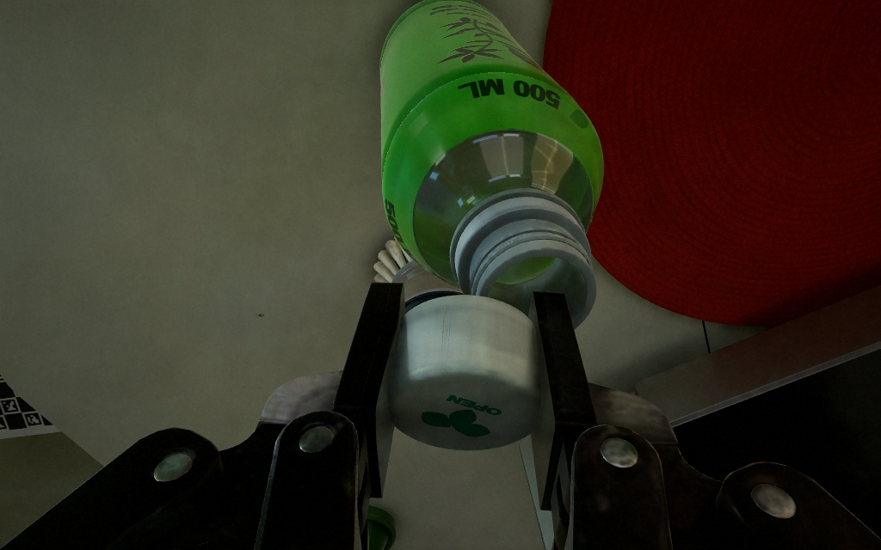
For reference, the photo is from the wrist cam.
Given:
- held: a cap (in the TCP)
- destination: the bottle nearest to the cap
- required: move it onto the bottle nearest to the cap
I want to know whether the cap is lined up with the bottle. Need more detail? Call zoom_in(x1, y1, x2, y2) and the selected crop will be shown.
zoom_in(250, 60, 740, 550)
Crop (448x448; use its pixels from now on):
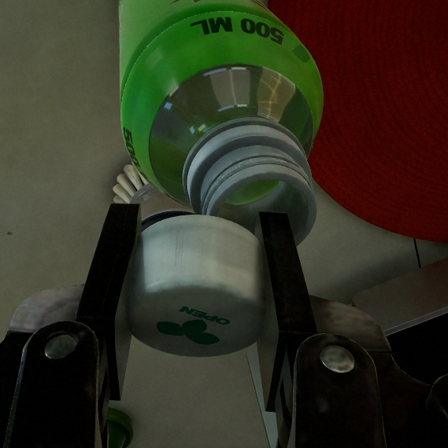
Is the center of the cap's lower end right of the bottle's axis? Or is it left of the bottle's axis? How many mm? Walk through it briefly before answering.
Leading end at (197, 256), bottle at (262, 219)
Gap along the axis ≈ 5.8 mm
Pushed straight on, it lands at (194, 240)
Its miss has a component of 71.7 px left
Scale that way ≈ 4.37 px/mm
Offset = 71.7 / 4.37 = 16.4 mm
So: 16.4 mm left
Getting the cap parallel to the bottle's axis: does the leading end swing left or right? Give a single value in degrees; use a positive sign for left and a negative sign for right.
11
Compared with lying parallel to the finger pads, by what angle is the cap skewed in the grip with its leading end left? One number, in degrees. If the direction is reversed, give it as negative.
0
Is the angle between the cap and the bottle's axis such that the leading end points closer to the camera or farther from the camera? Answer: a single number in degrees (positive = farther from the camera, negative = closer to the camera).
-11
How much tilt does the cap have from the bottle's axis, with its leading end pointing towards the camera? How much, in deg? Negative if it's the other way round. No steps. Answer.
11
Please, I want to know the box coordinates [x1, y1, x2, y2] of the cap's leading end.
[130, 211, 264, 293]
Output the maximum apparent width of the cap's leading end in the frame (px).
134
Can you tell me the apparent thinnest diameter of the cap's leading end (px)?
82
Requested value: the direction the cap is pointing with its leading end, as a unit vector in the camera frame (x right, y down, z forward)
[0.05, -0.72, 0.69]
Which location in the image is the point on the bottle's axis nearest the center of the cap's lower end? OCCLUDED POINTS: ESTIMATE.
(268, 234)
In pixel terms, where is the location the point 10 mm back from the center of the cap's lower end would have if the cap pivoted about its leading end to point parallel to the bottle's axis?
(203, 287)
